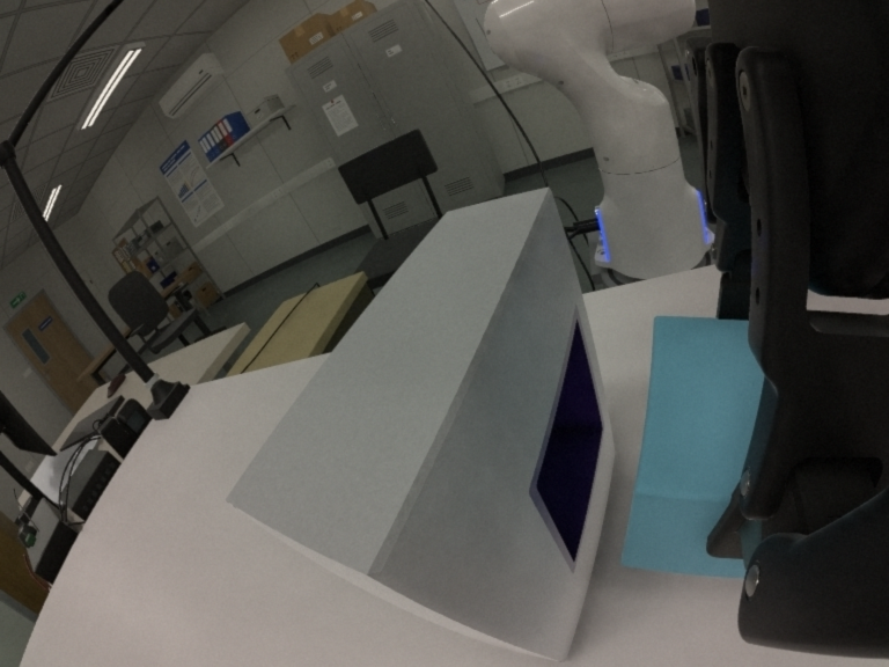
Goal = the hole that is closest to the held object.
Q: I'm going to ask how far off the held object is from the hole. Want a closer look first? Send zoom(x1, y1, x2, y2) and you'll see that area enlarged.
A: zoom(410, 170, 870, 630)
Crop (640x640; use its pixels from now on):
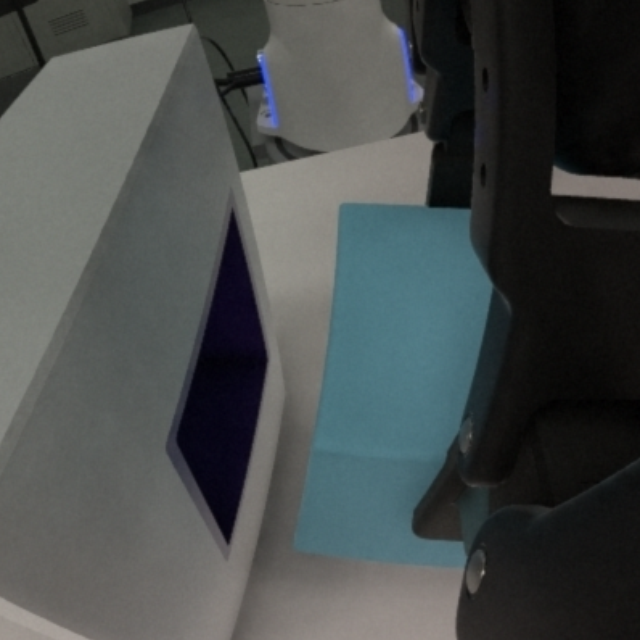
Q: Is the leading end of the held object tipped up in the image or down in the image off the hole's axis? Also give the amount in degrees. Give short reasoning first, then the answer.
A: Leading end at (323, 388)
30 mm back along its center line: (447, 399)
If it were straight, that would be at (449, 385)
The difference has a component of 13.4 px down in the image
At about 4.53 px/mm, that's 13.4 / 4.53 = 3.0 mm
Its back end leans asin(3.0 / 30) = 6° that way, so its leading end points up in the image
Answer: Up, 6°
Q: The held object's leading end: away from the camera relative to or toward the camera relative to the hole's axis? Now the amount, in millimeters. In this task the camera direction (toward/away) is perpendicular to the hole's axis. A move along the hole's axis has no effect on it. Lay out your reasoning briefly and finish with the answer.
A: Leading end at (323, 388), hole at (236, 387)
Gap along the axis ≈ 21.1 mm
Pushed straight in, it lands at (236, 387)
Its miss has a component of 0.6 px toward the camera
Scale that way ≈ 0.93 px/mm
Offset = 0.6 / 0.93 = 0.6 mm
Answer: Toward, 0.6 mm
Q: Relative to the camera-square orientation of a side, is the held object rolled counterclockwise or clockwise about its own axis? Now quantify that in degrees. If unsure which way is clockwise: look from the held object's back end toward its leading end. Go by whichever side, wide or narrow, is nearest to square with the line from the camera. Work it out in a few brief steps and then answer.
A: Across its leading end, its midline runs from (299, 512) to (335, 291)
Square to the camera, that would run from (299, 516) to (336, 259)
So it's rolled about 32° clockwise
Answer: Clockwise, 32°
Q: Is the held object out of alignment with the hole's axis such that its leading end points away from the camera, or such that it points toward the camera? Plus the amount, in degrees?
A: Toward, 3°
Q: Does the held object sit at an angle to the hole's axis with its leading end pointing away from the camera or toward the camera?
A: Toward
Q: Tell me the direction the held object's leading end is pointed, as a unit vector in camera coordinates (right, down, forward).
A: [-0.85, -0.04, 0.52]
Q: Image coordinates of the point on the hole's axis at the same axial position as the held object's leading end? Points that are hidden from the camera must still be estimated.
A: (323, 389)
